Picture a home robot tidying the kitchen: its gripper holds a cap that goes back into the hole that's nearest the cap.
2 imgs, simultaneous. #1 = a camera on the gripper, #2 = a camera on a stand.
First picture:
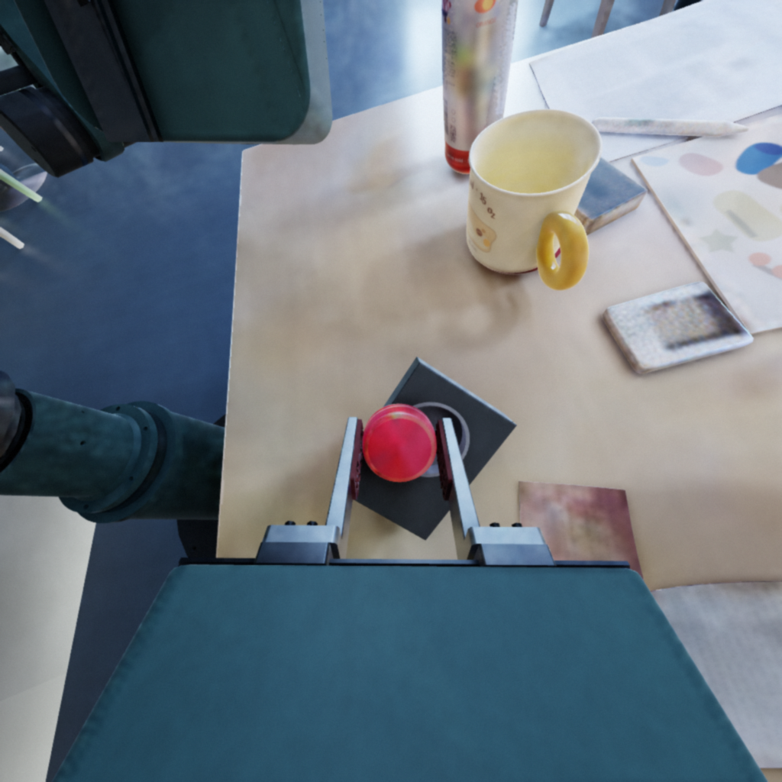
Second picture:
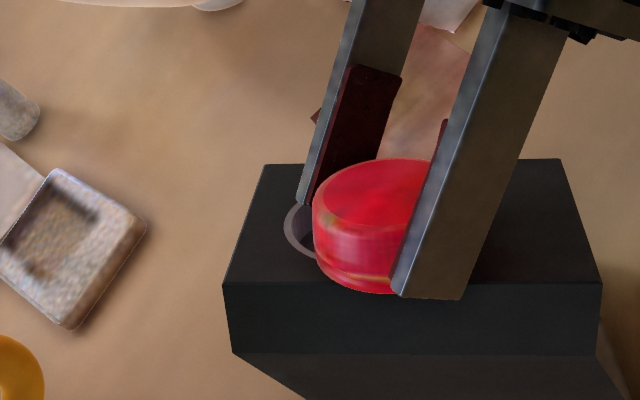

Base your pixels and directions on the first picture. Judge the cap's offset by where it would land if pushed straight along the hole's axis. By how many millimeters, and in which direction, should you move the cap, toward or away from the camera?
5.0 mm away from the camera

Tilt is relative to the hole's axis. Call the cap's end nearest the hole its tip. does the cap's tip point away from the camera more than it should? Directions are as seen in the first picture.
yes

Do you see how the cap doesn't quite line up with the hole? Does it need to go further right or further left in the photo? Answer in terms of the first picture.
It needs to go further right.

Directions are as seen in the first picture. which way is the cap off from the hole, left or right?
left

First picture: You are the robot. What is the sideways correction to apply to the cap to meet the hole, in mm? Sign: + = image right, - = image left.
+17.2 mm
